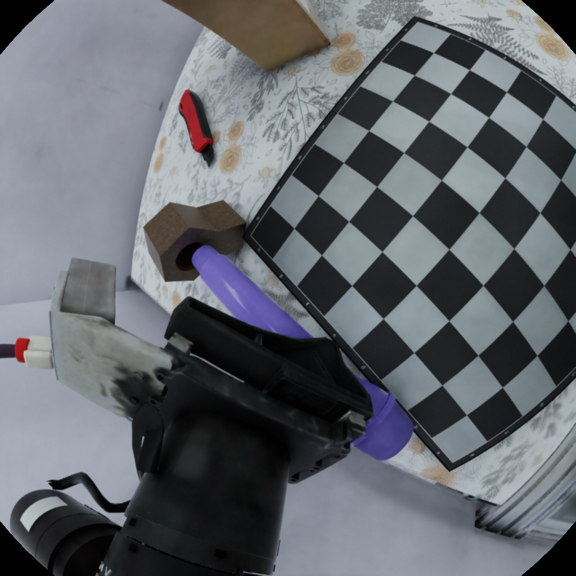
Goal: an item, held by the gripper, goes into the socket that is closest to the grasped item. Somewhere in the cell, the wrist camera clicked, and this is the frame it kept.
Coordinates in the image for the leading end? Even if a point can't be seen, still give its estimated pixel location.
(202, 255)
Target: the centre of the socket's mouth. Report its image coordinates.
(191, 257)
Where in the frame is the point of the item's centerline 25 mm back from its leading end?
(216, 270)
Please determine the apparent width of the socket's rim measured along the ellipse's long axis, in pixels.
36
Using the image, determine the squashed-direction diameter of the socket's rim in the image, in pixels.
23
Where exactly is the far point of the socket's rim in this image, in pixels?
(198, 265)
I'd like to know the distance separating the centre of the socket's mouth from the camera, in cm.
25.4 cm
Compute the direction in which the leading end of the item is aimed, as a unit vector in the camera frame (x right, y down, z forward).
[-0.70, -0.63, 0.35]
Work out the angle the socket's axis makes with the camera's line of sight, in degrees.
50
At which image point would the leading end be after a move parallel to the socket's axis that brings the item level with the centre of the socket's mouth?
(198, 251)
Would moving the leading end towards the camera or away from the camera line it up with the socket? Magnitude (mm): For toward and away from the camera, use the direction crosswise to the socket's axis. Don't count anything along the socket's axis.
0.8 mm away
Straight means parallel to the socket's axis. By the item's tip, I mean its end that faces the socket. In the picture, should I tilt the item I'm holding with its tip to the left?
No
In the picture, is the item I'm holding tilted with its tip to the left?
Yes
